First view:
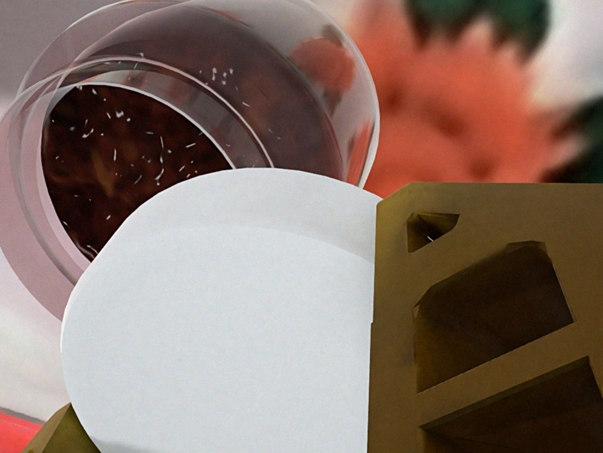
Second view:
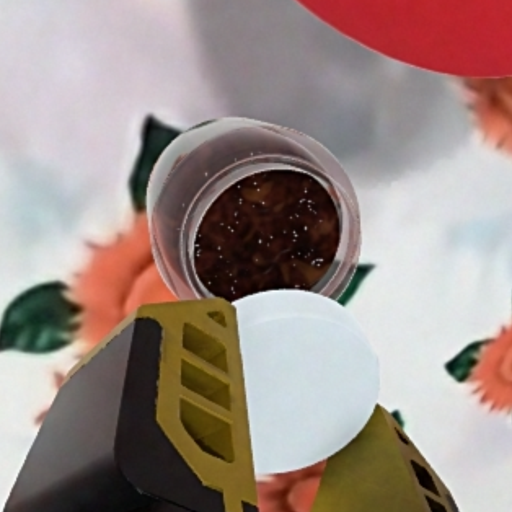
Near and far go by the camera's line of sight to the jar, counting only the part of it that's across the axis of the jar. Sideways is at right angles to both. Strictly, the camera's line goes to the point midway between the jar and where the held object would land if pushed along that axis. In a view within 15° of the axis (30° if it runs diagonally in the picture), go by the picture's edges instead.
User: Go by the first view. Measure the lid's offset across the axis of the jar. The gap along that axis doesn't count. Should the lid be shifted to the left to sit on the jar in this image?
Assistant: Yes
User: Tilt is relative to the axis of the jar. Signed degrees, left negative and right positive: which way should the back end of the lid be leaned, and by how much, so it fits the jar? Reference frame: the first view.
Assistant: -6°
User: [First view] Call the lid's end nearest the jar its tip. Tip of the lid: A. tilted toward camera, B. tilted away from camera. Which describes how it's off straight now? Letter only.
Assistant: A
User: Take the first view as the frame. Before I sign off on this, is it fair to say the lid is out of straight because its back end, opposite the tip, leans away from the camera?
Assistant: Yes
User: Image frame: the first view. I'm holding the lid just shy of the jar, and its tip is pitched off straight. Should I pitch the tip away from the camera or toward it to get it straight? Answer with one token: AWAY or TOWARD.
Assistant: AWAY
